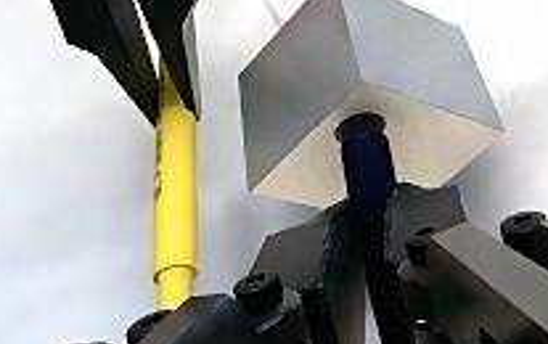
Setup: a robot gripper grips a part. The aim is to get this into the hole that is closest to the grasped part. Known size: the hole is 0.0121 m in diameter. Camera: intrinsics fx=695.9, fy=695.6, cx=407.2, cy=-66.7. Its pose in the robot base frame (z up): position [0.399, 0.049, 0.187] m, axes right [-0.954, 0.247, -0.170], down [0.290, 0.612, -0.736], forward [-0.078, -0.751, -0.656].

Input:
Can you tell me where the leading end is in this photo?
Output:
(363, 139)
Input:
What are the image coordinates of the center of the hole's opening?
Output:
(360, 129)
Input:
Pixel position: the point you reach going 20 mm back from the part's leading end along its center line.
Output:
(380, 233)
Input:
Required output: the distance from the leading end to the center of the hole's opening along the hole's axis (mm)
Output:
4.0
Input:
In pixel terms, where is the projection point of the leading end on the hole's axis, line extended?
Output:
(363, 143)
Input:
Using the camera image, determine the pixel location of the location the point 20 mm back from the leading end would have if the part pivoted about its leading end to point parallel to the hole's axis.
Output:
(383, 221)
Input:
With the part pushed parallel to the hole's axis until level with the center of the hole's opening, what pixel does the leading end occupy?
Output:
(359, 125)
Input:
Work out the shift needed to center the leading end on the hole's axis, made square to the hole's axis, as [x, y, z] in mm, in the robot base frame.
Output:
[0.2, 0.0, -1.5]
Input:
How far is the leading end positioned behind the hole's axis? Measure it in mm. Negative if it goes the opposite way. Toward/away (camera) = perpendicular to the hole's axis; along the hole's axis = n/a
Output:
-1.5
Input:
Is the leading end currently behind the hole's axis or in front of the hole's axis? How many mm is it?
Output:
1.5 mm in front
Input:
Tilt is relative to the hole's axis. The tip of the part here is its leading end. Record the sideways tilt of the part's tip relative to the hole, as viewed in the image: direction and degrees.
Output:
Right, 3°
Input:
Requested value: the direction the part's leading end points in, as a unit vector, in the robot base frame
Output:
[-0.08, -0.94, 0.34]
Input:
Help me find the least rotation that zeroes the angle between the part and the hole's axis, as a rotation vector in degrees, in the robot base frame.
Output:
[20, 0, 5]
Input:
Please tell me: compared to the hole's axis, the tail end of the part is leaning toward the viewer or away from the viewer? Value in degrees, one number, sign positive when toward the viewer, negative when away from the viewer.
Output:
-20
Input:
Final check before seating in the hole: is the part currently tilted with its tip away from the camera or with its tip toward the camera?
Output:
It is tilted with its tip 20° toward the camera.
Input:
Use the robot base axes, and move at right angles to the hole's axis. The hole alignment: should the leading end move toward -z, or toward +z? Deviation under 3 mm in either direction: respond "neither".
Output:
neither
